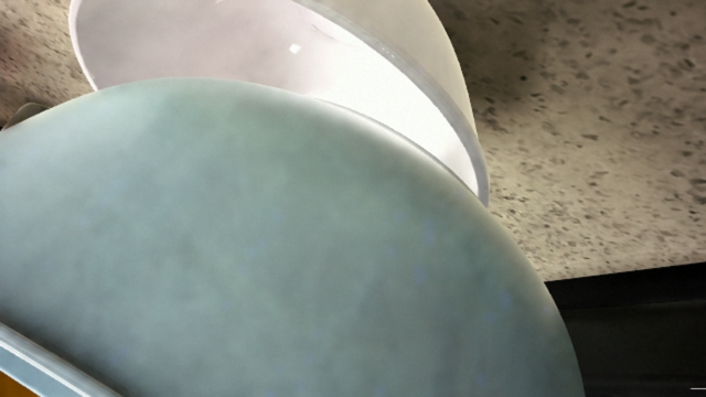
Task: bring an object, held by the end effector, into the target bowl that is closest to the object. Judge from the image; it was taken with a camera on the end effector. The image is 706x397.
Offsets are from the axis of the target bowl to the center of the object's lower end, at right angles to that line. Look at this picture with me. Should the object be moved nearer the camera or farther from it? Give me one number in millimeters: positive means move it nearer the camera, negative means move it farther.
-13.3 mm

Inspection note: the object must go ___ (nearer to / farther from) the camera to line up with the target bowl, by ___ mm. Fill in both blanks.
Farther from, 13.3 mm

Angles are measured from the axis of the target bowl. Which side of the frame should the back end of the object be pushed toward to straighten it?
Right

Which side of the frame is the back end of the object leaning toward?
Left
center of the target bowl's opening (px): [272, 134]
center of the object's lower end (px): [363, 200]
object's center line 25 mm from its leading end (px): [317, 276]
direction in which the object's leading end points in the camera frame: [0.48, -0.77, 0.42]
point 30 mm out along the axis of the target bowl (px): [225, 220]
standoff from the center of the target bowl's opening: 12.4 mm
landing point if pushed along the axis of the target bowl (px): [380, 163]
